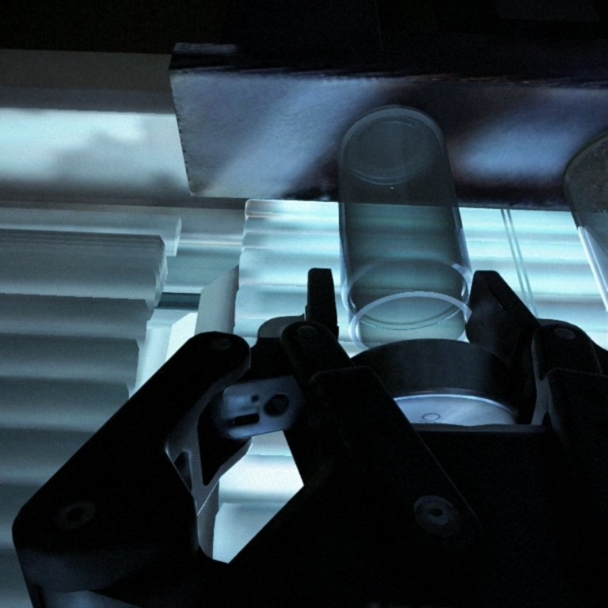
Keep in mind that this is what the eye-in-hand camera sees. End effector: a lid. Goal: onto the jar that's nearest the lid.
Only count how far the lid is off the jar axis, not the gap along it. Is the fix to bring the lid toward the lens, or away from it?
Away from the lens, 19.1 mm.
